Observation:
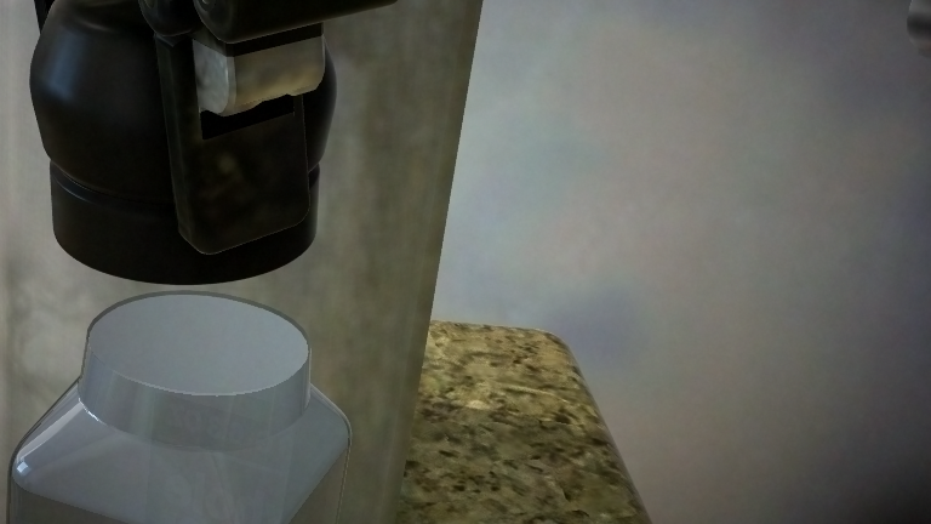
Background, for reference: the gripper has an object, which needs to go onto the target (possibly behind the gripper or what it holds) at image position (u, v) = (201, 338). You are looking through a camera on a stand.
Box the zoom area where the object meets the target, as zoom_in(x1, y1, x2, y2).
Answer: zoom_in(0, 30, 420, 450)
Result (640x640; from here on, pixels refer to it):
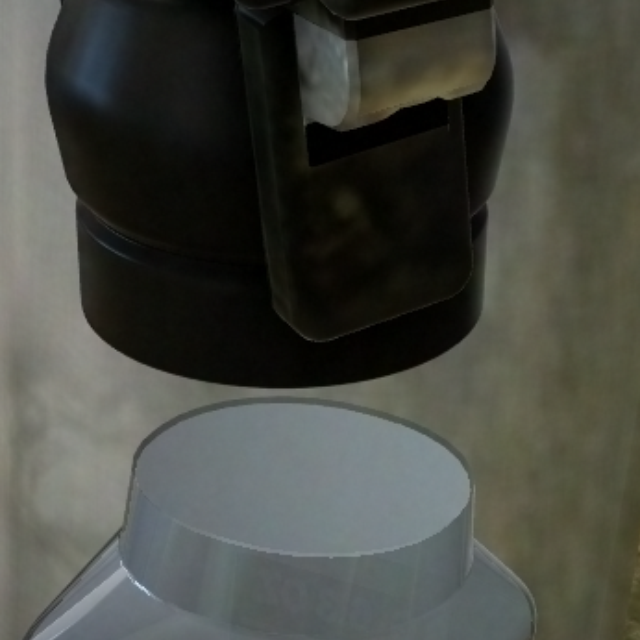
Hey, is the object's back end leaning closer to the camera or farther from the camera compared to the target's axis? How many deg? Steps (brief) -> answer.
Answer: If it were straight, the object would be seen about 67° from end-on
It's seen about 64° from end-on
Its back end leans 67 - 64 = 3° closer to the camera, so its lower end points farther from the camera
Final answer: 3° closer
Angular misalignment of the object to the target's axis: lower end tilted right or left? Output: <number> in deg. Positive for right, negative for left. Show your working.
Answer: Lower end at (286, 299)
10 mm back along its center line: (286, 223)
If it were straight, that would be at (293, 222)
The difference has a component of 6.5 px left
At about 8.6 px/mm, that's 6.5 / 8.6 = 0.8 mm
Its back end leans asin(0.8 / 10) = 5° that way, so its lower end points right
Final answer: +5
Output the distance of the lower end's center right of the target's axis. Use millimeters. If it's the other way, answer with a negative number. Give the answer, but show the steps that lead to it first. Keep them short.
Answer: Lower end at (286, 299), target at (307, 469)
Gap along the axis ≈ 22.2 mm
Pushed straight on, it lands at (272, 462)
Its miss has a component of 35.9 px left
Scale that way ≈ 8.16 px/mm
Offset = 35.9 / 8.16 = 4.4 mm
Final answer: -4.4
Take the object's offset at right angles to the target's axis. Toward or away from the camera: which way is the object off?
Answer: Away from the camera
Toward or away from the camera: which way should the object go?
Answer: Toward the camera
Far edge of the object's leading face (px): (294, 221)
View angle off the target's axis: 63°
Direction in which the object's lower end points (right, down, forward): [-0.10, 0.89, 0.44]
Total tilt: 5°
